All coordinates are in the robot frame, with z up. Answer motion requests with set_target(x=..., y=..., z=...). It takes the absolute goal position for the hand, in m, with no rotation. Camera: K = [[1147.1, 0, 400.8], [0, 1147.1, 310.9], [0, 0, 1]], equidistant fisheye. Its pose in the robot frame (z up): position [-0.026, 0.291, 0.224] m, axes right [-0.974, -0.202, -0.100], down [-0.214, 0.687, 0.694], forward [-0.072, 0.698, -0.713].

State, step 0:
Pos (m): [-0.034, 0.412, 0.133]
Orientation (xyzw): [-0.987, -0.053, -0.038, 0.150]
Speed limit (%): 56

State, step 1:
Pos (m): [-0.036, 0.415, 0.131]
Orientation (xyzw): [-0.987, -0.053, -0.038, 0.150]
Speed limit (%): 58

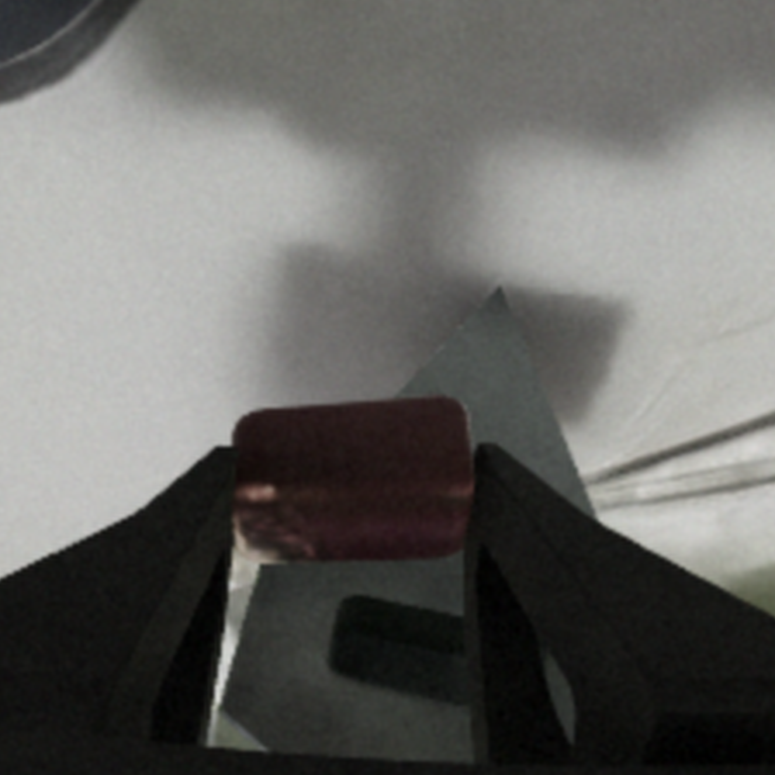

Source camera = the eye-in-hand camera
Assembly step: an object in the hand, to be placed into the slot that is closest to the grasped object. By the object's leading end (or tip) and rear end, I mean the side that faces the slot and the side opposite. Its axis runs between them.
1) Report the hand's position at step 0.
[-0.034, 0.412, 0.133]
